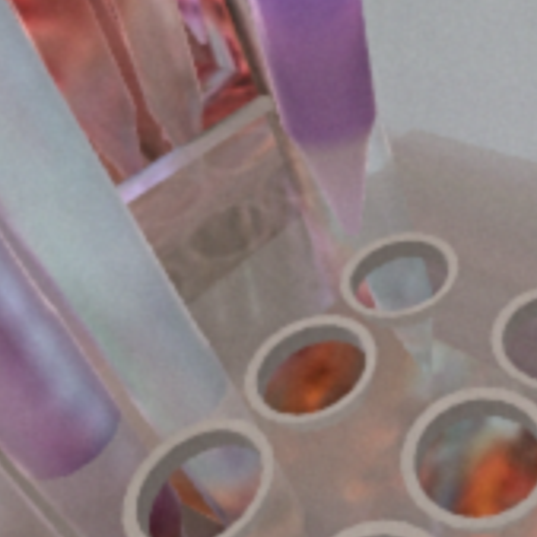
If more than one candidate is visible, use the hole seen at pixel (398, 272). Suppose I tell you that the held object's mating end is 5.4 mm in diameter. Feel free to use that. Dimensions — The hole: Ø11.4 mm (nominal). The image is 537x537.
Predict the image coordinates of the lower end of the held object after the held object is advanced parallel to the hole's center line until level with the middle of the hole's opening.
[355, 242]
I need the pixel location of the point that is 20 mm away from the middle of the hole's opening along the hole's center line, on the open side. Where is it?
[357, 123]
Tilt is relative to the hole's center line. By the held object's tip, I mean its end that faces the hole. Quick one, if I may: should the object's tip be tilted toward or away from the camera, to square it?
Away
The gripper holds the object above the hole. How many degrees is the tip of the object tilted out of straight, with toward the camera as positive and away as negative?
+4°
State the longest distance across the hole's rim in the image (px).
101 px
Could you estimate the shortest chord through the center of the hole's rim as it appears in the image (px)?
67 px
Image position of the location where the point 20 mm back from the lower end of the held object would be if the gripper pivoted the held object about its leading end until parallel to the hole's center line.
[307, 92]
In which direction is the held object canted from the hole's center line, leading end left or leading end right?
Left
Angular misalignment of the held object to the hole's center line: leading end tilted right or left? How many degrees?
Left, 5°
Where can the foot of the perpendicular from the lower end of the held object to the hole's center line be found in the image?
[397, 266]
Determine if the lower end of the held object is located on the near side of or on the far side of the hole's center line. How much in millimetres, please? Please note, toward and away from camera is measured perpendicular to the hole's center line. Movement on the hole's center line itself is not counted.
Far side, 8 mm
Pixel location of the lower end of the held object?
[353, 237]
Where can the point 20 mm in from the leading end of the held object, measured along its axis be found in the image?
[322, 83]
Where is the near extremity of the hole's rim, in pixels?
[410, 306]
